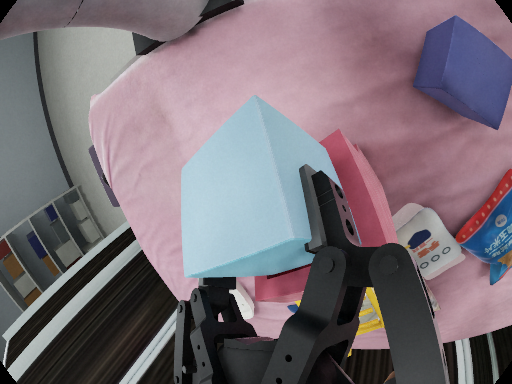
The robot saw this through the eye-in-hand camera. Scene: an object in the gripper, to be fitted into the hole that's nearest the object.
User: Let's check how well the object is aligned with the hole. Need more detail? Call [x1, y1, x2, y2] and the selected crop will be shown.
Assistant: [80, 70, 390, 380]
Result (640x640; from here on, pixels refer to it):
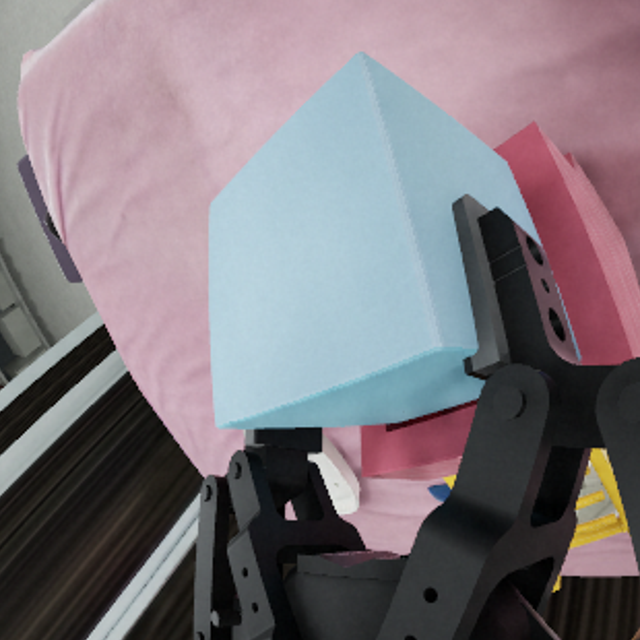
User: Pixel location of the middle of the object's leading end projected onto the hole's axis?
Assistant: [440, 302]
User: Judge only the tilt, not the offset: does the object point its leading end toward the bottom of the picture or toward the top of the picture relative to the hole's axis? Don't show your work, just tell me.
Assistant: Up
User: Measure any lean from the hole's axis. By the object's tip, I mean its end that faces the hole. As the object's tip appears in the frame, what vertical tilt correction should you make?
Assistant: Tip tilted down
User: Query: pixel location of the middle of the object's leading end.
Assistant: [453, 297]
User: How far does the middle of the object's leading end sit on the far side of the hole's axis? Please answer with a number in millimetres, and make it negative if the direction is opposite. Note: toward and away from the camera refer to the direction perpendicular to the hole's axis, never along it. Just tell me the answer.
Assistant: -4.4
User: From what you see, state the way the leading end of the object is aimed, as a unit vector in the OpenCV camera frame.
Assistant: [0.70, 0.23, 0.67]
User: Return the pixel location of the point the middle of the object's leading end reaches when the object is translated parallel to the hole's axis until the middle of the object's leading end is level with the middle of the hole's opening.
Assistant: [466, 304]
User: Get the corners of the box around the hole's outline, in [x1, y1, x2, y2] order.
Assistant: [375, 180, 573, 432]
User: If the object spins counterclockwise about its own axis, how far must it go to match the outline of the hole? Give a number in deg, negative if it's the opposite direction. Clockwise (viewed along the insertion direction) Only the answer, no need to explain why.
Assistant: +1
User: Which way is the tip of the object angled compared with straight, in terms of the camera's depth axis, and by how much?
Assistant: Away from the camera, 8°
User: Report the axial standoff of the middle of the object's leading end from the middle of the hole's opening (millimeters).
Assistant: 7.4
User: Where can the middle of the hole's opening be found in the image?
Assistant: [453, 308]
